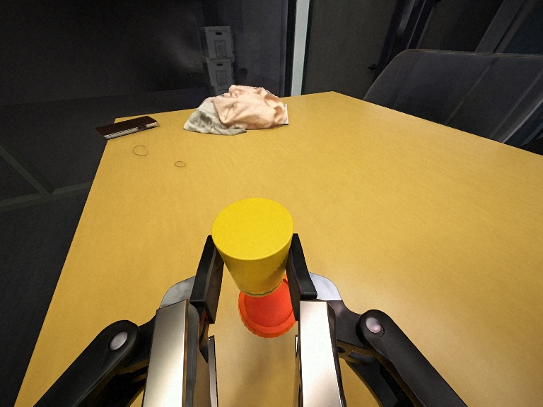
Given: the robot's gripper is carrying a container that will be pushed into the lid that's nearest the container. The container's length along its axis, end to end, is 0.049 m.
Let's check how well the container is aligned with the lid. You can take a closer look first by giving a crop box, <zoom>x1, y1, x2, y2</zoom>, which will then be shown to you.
<zoom>190, 160, 360, 330</zoom>
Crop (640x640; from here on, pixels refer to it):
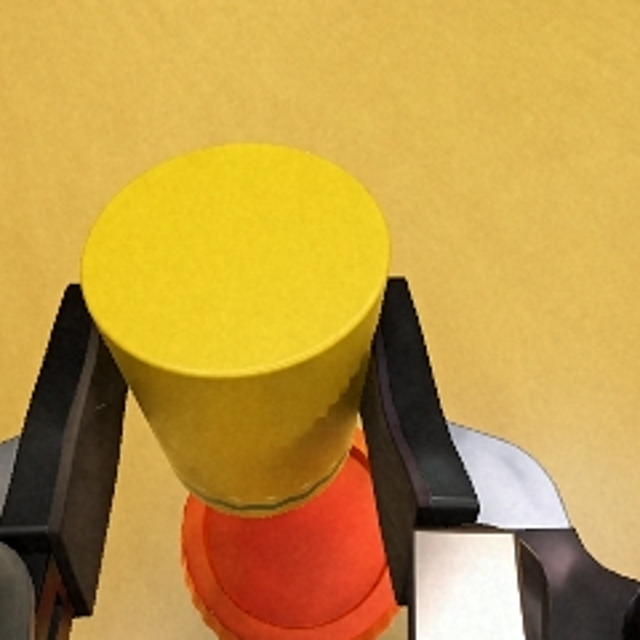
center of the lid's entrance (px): (298, 517)
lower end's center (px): (259, 420)
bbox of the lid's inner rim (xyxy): [204, 428, 393, 626]
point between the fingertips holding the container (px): (243, 316)
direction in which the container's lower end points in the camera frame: [0.02, 0.74, 0.67]
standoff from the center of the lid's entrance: 31 mm
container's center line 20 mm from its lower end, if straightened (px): (254, 359)
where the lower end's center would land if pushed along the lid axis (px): (266, 493)
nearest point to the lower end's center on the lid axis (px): (297, 446)
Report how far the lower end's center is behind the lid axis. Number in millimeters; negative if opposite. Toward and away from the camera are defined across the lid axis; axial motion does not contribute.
5
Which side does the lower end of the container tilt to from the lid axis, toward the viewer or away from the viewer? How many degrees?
0°
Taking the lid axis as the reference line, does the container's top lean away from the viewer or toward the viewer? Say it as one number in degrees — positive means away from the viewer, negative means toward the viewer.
0
